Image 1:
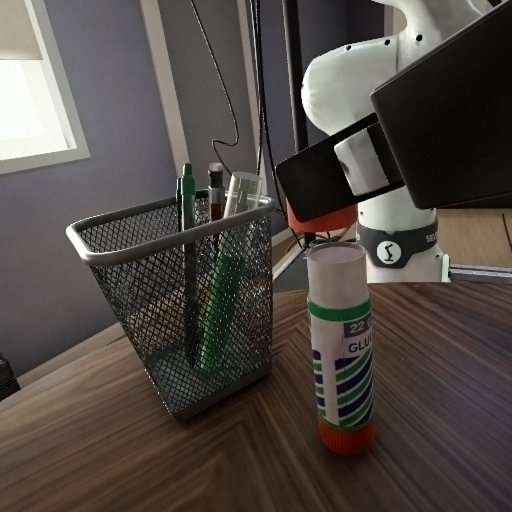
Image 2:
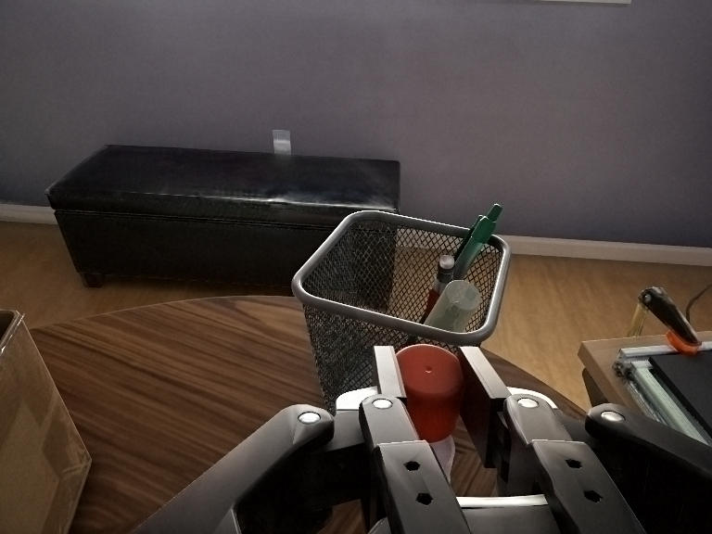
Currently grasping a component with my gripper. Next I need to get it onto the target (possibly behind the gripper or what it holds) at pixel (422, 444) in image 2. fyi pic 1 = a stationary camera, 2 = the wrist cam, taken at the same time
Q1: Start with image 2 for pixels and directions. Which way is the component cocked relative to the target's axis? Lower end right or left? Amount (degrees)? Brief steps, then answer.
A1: Lower end at (420, 412)
20 mm back along its center line: (427, 372)
If it were straight, that would be at (427, 372)
The difference has a component of 0.0 px left
At about 3.06 px/mm, that's 0.0 / 3.06 = 0.0 mm
Its rear end leans asin(0.0 / 20) = 0° that way
Answer: 0°
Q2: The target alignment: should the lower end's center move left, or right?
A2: Right
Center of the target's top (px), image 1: (335, 251)
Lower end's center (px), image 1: (322, 221)
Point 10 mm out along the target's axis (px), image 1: (334, 228)
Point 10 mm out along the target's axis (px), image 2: (426, 426)
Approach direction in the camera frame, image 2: [-0.04, 0.82, 0.57]
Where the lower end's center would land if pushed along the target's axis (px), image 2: (417, 434)
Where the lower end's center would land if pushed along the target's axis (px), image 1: (324, 252)
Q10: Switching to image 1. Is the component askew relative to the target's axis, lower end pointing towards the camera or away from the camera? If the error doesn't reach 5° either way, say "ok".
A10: ok
